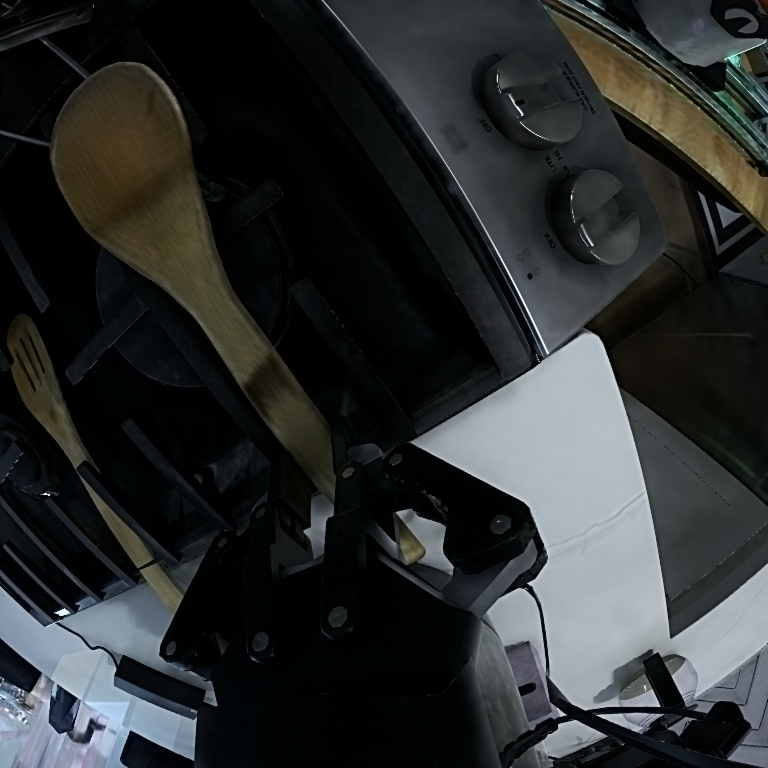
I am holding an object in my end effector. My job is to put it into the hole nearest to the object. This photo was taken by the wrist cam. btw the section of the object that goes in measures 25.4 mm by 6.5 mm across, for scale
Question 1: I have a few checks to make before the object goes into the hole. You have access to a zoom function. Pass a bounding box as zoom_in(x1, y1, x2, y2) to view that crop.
zoom_in(340, 480, 590, 730)
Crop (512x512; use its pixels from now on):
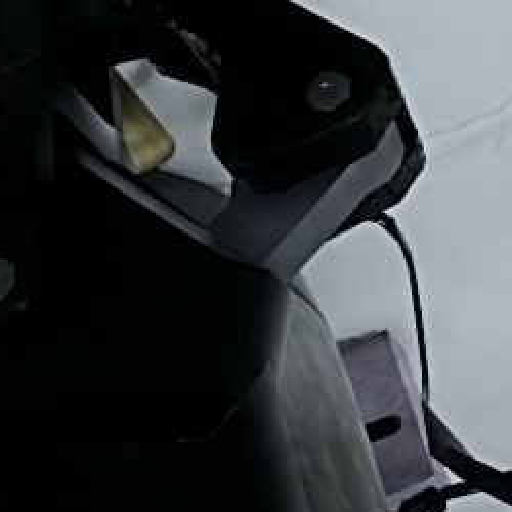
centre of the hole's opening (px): [367, 434]
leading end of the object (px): [139, 164]
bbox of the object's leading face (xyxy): [103, 144, 177, 184]
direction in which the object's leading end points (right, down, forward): [0.47, 0.78, 0.42]
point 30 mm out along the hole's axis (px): [347, 417]
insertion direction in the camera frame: [0.53, 0.78, 0.33]
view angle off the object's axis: 42.5°
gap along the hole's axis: 210.3 mm
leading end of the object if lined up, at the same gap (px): [135, 226]
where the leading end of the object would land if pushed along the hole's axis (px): [363, 391]

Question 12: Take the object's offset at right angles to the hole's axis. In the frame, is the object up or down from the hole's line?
It's up from the line in the frame.

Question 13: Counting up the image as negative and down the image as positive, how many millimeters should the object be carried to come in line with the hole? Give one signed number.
+22.4 mm
